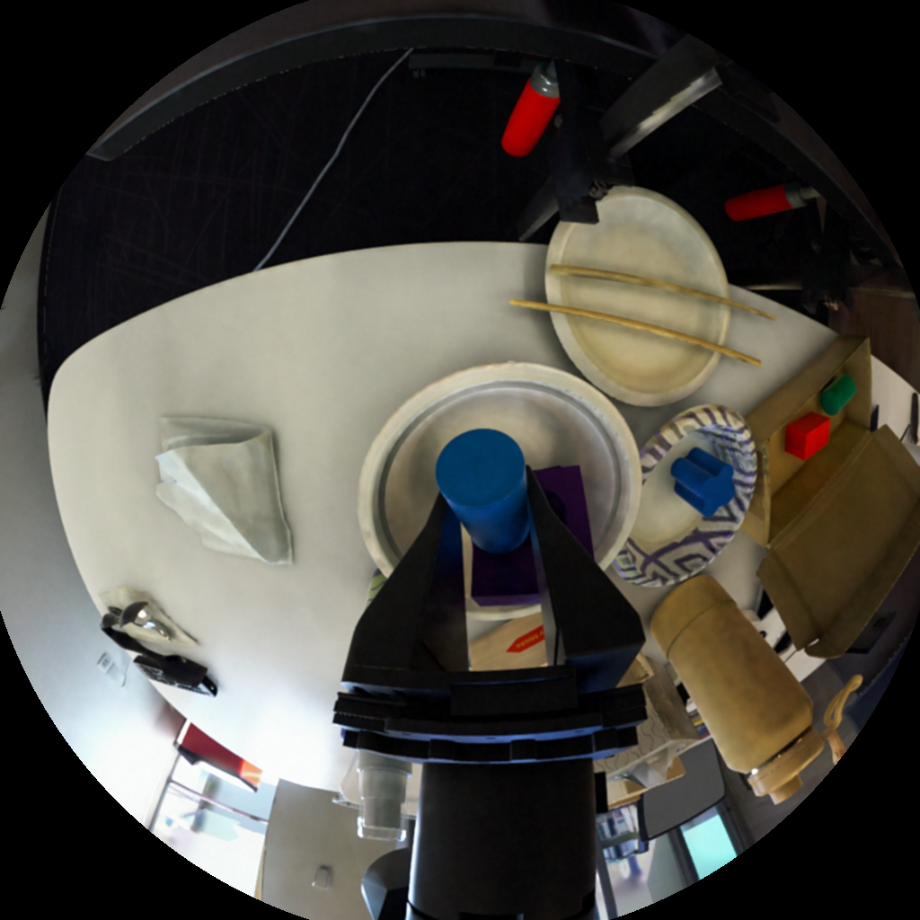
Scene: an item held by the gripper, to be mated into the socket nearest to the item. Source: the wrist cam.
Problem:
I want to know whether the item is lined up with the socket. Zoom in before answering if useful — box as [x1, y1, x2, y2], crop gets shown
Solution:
[390, 400, 600, 610]
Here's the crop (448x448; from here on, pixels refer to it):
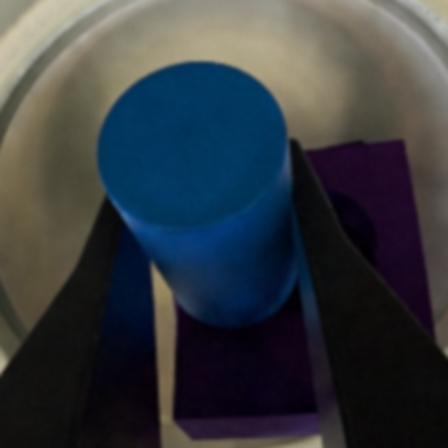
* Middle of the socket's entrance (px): (308, 246)
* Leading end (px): (232, 265)
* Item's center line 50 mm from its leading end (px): (198, 166)
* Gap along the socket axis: 3 mm
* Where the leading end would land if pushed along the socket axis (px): (235, 271)
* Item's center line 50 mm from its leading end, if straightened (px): (186, 135)
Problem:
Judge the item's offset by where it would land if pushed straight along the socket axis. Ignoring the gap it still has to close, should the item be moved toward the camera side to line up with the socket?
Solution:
No
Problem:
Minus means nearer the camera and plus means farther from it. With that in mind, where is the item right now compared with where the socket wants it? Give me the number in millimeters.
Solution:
-2 mm
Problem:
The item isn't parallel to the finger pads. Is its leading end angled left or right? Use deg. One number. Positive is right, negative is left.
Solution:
0
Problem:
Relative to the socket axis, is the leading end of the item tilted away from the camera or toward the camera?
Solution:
Away
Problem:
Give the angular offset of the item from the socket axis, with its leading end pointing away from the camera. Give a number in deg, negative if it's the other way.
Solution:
7
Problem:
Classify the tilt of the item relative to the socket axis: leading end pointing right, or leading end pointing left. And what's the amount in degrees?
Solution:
Left, 1°
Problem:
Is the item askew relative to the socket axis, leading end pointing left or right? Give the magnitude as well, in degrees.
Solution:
Left, 1°
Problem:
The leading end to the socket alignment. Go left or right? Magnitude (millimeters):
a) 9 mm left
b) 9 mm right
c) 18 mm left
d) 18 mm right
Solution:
d
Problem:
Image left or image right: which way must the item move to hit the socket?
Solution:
Image right
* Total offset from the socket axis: 18 mm
